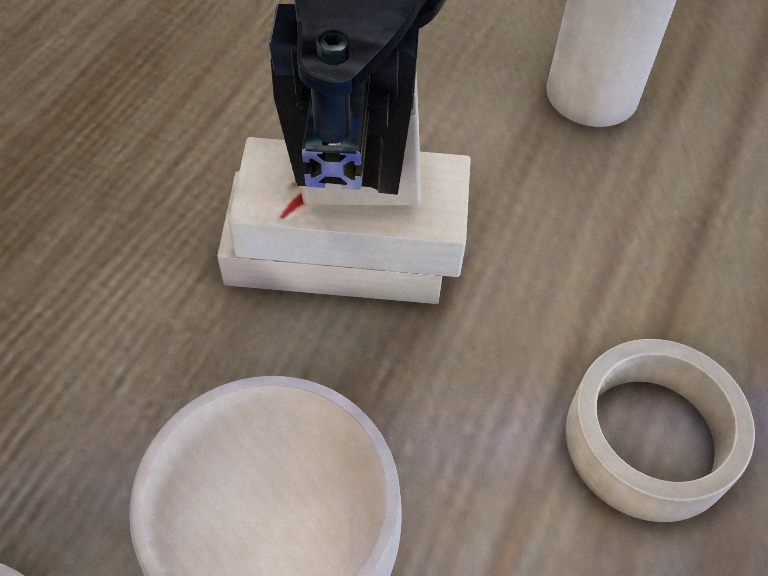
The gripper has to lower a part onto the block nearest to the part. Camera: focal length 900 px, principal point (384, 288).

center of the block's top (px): (352, 187)
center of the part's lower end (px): (362, 162)
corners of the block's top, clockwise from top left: (246, 134), (471, 154), (466, 244), (225, 222)
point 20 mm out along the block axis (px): (352, 133)
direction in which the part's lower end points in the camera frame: [0.06, 0.55, 0.84]
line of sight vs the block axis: 39 degrees
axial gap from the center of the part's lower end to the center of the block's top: 3.5 mm
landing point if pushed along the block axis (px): (362, 171)
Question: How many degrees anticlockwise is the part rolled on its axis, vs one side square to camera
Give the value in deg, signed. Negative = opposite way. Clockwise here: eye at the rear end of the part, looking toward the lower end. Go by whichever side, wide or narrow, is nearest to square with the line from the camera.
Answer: -8
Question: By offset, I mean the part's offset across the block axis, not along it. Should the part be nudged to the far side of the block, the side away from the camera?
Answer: No
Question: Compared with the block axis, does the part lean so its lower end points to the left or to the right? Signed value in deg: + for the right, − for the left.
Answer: 5
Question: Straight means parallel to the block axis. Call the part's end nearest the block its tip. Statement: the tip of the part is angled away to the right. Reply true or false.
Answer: true
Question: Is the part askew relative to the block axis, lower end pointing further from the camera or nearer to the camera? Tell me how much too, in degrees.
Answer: 0 degrees
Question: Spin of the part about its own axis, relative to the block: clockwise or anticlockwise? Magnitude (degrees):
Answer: anticlockwise, 3 degrees
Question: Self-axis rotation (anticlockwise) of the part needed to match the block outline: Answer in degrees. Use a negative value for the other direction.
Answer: -3
